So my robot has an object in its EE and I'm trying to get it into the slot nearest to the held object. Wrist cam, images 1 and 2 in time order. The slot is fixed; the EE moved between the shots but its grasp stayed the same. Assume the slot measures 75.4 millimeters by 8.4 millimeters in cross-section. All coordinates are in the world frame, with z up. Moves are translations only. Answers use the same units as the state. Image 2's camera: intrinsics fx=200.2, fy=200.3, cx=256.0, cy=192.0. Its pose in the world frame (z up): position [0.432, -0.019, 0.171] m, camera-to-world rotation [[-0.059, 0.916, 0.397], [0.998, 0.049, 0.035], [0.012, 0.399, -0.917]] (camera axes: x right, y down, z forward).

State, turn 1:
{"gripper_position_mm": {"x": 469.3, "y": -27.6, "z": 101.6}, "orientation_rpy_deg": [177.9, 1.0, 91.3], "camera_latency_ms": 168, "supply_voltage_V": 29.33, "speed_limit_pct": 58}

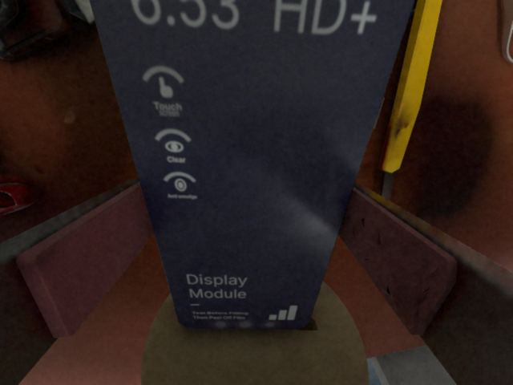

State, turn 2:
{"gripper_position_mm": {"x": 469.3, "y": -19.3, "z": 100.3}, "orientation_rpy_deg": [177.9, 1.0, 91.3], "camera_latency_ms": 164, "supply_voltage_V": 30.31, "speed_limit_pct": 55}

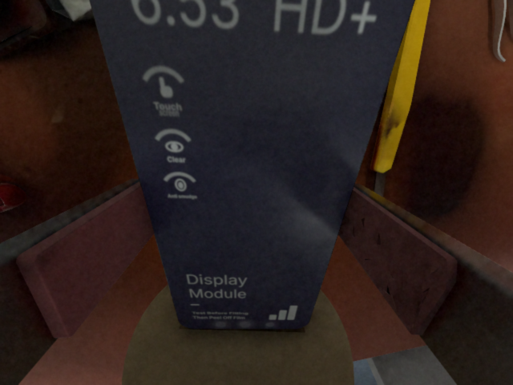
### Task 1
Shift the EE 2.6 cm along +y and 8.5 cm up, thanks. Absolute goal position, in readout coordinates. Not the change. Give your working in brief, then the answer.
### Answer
Now at {"x": 469.3, "y": -19.3, "z": 100.3}
Move by {"x": 0.0, "y": 26.0, "z": 85.0}
x: 469.3 + 0.0 = 469.3
y: -19.3 + 26.0 = 6.7
z: 100.3 + 85.0 = 185.3
Final answer: {"x": 469.3, "y": 6.7, "z": 185.3}
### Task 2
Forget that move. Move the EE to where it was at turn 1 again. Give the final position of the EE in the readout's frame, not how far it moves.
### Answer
{"x": 469.3, "y": -27.6, "z": 101.6}
